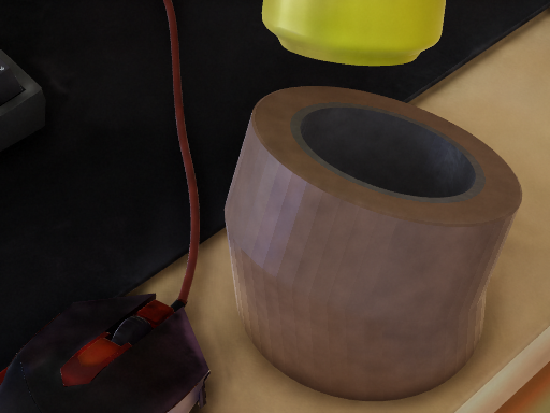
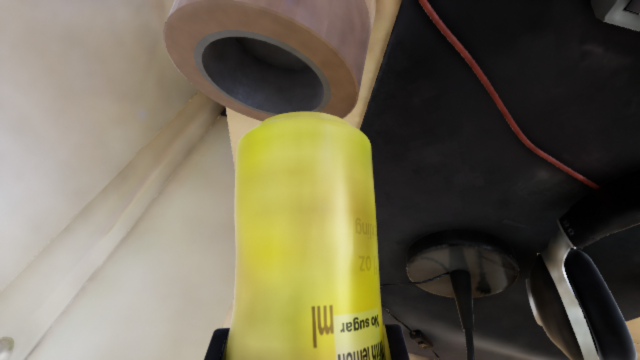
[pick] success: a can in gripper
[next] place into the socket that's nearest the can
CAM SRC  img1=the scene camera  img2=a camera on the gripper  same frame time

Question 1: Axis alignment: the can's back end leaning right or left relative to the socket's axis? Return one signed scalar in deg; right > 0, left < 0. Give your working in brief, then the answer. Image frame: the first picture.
Leading end at [347, 50]
10 mm back along its center line: [351, 23]
If it were straight, that would be at [355, 25]
The difference has a component of 5.0 px left
At about 2.73 px/mm, that's 5.0 / 2.73 = 1.8 mm
Its back end leans asin(1.8 / 10) = 10° that way, so its leading end points right
So: -10
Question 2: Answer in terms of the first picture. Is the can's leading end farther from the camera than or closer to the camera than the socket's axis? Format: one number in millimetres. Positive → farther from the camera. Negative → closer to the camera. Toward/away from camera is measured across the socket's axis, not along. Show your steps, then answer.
The first picture: leading end at [347, 50], socket at [388, 150]
The second picture: leading end at [304, 135], socket at [264, 83]
Let g be the gap along the axis, d the offset away from the first picture's camera, and s the offset to the right in the first picture
s ≈ -25.8 mm
In the first picture it looks 29.9 mm out along the axis: 0.92 g + 0.39 d + 0.01 s = 29.9
In the second picture it looks 26.2 mm across the axis (right is positive): 0.79 d - 0.61 s = 26.2
Solving: g = 27.2 mm, d = 13.2 mm
So: 13.2
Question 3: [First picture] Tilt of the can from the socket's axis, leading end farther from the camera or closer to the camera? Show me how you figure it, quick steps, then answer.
If it were straight, the can would be seen about 70° from end-on
It's seen about 78° from end-on
Its back end leans 78 - 70 = 8° farther from the camera, so its leading end points closer to the camera
So: closer
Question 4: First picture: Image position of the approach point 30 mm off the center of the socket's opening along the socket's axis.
[413, 77]
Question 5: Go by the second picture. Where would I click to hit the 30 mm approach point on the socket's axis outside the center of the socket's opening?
[250, 132]
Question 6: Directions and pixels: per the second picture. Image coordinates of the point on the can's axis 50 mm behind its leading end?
[305, 234]
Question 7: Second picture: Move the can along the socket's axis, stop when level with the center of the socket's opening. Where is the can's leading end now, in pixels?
[315, 89]
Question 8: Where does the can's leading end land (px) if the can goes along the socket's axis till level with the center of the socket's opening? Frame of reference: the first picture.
[326, 115]
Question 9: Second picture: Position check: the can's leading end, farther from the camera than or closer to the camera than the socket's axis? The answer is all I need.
closer
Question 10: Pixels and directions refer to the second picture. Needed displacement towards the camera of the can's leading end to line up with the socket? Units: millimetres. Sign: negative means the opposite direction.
-9.9
